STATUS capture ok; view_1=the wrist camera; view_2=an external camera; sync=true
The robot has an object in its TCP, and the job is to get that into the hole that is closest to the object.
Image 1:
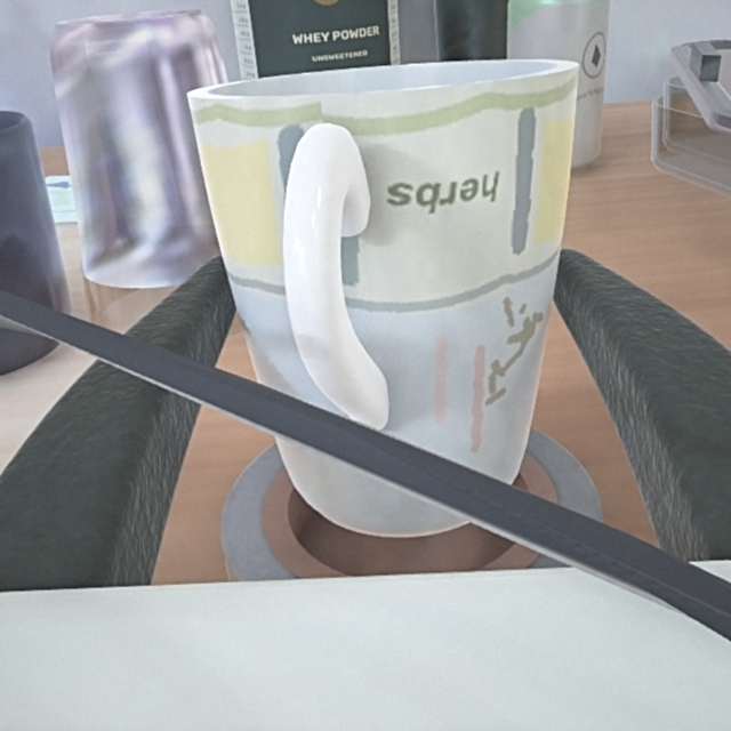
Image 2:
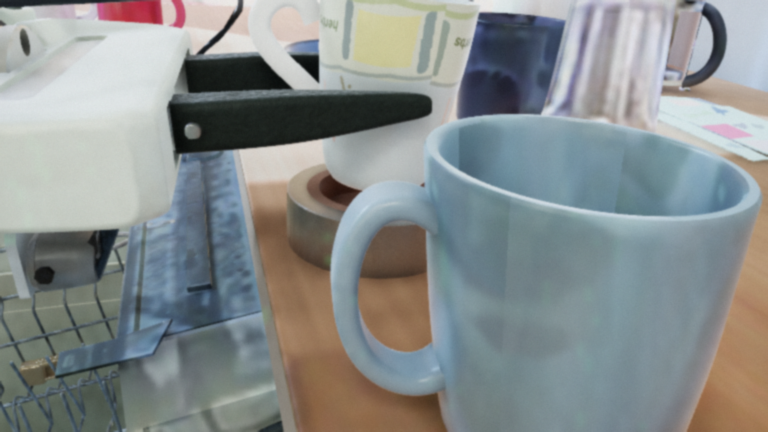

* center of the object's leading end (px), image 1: x=405, y=478
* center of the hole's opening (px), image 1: x=408, y=497
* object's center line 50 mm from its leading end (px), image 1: x=392, y=271
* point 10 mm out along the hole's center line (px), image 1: x=406, y=462
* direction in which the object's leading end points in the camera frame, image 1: [0.07, 0.91, 0.40]
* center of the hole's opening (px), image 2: x=375, y=187
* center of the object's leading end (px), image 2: x=375, y=176
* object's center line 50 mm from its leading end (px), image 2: x=389, y=77
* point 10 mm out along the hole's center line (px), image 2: x=376, y=169
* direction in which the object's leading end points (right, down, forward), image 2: [-0.14, 0.91, 0.39]
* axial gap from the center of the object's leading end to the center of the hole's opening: 0.006 m
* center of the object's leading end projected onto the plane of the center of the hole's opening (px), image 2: x=374, y=187
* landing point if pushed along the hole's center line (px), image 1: x=406, y=498
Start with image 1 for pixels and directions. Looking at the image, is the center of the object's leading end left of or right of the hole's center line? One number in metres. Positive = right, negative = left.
0.000
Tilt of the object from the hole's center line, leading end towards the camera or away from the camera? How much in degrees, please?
towards, 4°
